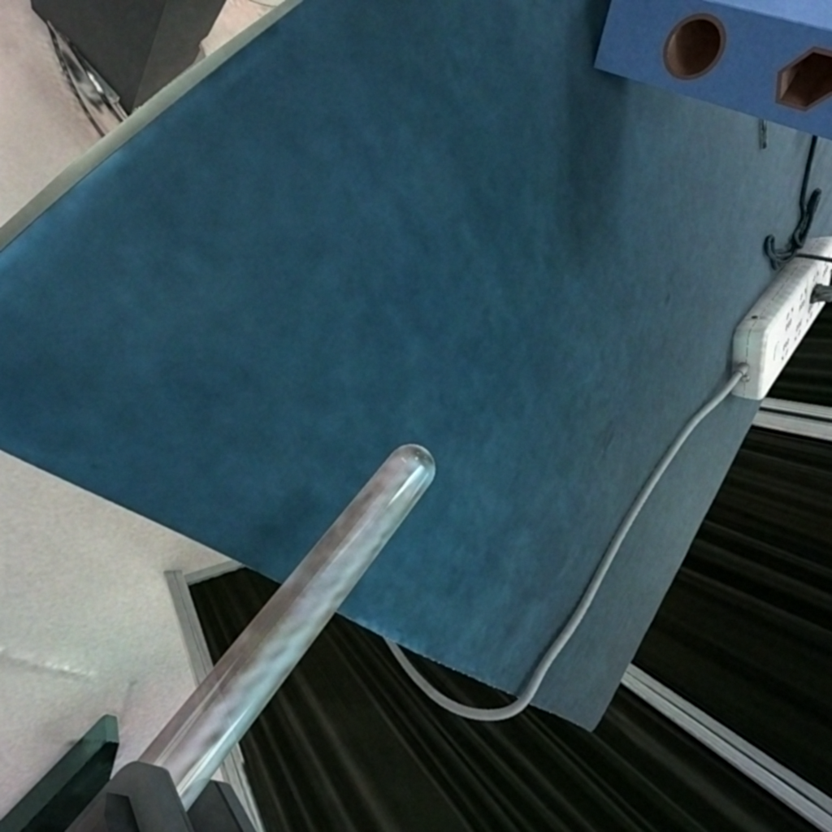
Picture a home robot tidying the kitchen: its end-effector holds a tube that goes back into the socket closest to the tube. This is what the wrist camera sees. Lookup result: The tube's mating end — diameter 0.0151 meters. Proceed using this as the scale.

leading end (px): (424, 451)
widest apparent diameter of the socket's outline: 61 px
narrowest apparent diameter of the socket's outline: 47 px
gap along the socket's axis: 214 mm
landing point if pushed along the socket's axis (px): (700, 53)
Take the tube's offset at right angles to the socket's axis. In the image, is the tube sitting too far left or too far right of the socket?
Right
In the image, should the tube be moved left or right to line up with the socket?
Left
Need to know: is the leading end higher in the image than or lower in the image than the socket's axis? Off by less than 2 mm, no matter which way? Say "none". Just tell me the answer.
none
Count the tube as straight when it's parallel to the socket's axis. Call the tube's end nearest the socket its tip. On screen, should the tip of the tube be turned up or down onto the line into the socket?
up
